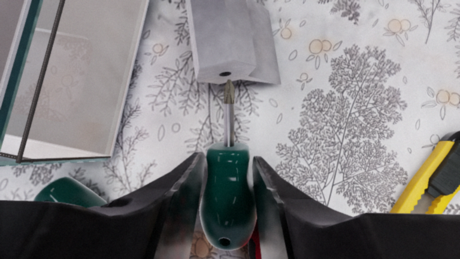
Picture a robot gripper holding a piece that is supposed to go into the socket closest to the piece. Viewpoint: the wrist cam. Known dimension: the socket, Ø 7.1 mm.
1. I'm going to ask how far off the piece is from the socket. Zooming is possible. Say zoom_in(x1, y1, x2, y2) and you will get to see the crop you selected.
zoom_in(200, 20, 300, 120)
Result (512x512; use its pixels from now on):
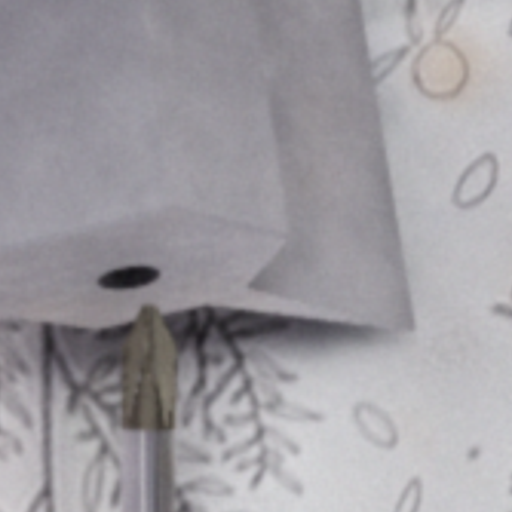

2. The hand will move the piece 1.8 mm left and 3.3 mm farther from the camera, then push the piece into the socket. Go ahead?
Not yet. Swing the piece's rear end 9 degrees right and 16 degrees closer to the camera, pivoting on its leading end. Then make that move, and guide it straight in.

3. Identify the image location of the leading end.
(149, 304)

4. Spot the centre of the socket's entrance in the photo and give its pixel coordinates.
(129, 278)

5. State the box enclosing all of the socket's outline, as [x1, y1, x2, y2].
[97, 266, 160, 289]

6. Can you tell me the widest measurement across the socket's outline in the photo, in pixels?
64

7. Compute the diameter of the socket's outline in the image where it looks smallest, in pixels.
21

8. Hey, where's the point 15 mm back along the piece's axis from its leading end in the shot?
(148, 444)

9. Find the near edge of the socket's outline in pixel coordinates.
(127, 267)

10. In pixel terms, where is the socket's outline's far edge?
(130, 288)

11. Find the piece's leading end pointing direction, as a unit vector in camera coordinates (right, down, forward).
[0.01, -0.98, -0.18]

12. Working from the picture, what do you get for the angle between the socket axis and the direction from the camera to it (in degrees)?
71

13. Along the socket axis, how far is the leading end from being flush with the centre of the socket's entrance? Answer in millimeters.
4.4 mm

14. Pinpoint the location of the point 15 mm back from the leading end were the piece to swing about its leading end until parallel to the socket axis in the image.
(169, 440)

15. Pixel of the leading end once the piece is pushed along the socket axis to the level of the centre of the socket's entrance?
(144, 265)
